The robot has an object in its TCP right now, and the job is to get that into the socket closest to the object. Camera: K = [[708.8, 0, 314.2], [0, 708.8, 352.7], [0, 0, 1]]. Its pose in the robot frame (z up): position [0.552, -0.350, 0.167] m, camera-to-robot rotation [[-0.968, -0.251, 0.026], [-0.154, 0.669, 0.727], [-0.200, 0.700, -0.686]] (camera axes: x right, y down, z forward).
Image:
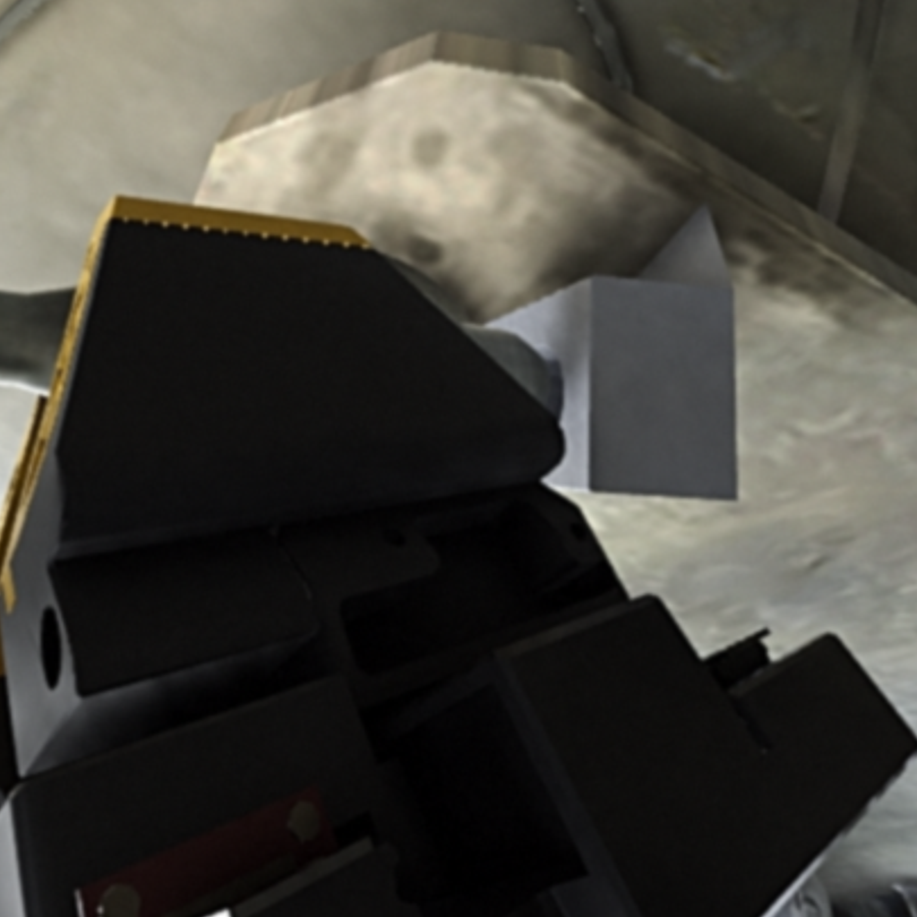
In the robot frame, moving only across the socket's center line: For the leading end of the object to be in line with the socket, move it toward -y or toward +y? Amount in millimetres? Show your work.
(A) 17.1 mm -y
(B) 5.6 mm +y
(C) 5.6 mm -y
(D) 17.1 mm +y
Move toward the bottom of the picture ≈ 3.1 mm, along [-0.17, 0.66, 0.73]
Move further from the camera ≈ 4.8 mm, along [0.15, 0.75, -0.64]
y: 3.1 × 0.66 + 4.8 × 0.75 = 5.6 mm
Final answer: B

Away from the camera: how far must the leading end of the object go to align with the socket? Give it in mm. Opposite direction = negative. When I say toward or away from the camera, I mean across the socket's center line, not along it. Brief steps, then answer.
Leading end at (519, 384), socket at (537, 398)
Gap along the axis ≈ 6.9 mm
Pushed straight in, it lands at (547, 386)
Its miss has a component of 9.3 px nearer to the camera
Scale that way ≈ 1.93 px/mm
Offset = 9.3 / 1.93 = 4.8 mm
Final answer: 4.8

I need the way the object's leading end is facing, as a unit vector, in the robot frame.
[-0.82, 0.31, -0.47]

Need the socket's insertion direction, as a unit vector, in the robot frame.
[-0.97, 0.00, -0.23]

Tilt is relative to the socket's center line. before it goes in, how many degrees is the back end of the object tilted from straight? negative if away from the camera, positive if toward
+24°

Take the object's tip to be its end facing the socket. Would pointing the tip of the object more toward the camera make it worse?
No

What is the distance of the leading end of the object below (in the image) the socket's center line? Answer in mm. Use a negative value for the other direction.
-3.1

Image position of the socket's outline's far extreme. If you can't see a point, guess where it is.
(514, 396)

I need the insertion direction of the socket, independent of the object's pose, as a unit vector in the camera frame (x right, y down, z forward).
[0.99, 0.08, 0.13]

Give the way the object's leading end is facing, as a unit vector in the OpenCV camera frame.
[0.84, 0.08, 0.53]

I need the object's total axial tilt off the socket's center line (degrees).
24°
